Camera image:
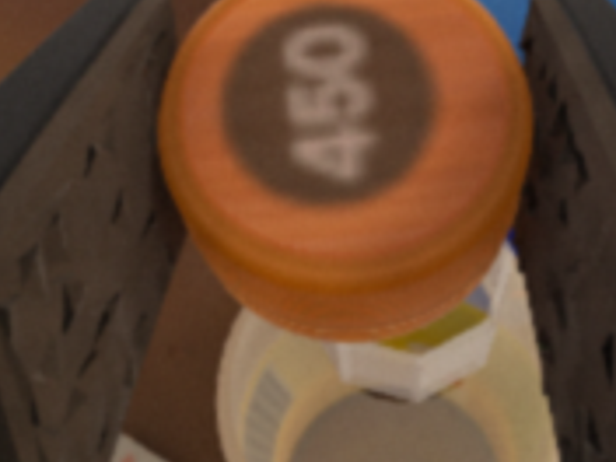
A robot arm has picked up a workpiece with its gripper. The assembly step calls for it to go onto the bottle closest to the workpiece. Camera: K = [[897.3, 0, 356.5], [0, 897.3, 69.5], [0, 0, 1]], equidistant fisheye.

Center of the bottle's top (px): [407, 264]
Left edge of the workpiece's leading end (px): [192, 184]
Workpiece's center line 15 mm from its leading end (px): [344, 119]
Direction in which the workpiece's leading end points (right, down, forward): [0.03, 0.48, 0.88]
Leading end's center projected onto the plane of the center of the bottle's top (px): [357, 281]
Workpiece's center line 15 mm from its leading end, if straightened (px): [346, 96]
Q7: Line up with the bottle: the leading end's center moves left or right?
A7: Right
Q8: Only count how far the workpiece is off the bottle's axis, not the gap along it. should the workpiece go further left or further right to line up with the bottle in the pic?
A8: further right
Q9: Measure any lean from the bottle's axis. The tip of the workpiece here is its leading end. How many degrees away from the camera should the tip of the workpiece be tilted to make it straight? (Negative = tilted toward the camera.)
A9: -9°
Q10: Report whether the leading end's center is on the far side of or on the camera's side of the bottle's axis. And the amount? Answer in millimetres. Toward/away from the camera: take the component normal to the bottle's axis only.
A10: Camera's side, 2 mm
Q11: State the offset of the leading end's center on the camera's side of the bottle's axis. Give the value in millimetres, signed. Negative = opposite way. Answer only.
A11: 2
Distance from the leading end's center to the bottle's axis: 7 mm
